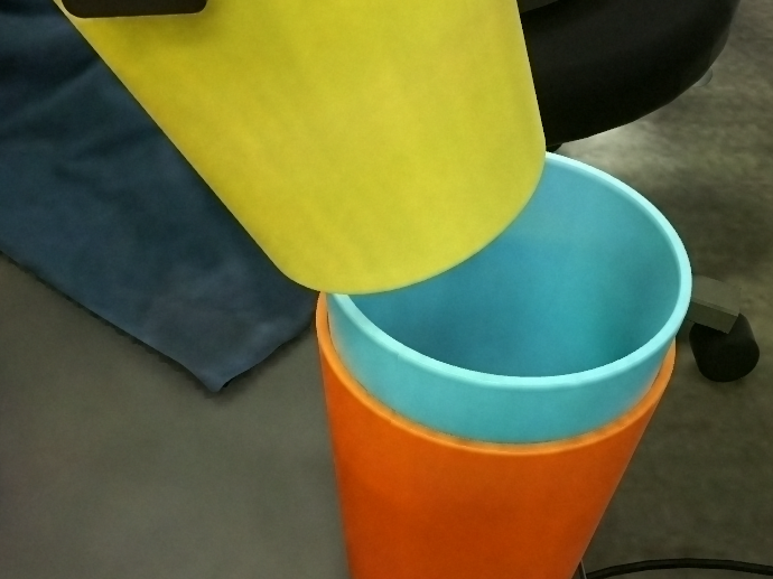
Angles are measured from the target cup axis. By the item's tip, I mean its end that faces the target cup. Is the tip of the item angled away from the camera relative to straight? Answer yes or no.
yes

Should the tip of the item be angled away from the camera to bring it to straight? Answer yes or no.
no

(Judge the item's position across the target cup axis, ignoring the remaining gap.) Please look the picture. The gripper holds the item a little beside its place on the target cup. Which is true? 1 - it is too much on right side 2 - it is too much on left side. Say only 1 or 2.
2

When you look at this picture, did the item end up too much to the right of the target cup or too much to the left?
left

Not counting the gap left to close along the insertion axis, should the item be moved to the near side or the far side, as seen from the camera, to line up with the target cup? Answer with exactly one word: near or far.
far

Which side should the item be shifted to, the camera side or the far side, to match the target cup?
The far side, 23.9 mm.

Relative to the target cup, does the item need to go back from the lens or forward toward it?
Back from the lens, 23.9 mm.

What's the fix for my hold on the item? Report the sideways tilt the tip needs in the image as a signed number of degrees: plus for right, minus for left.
-25.2°

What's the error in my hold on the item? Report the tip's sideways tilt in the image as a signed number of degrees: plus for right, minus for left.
25.2°
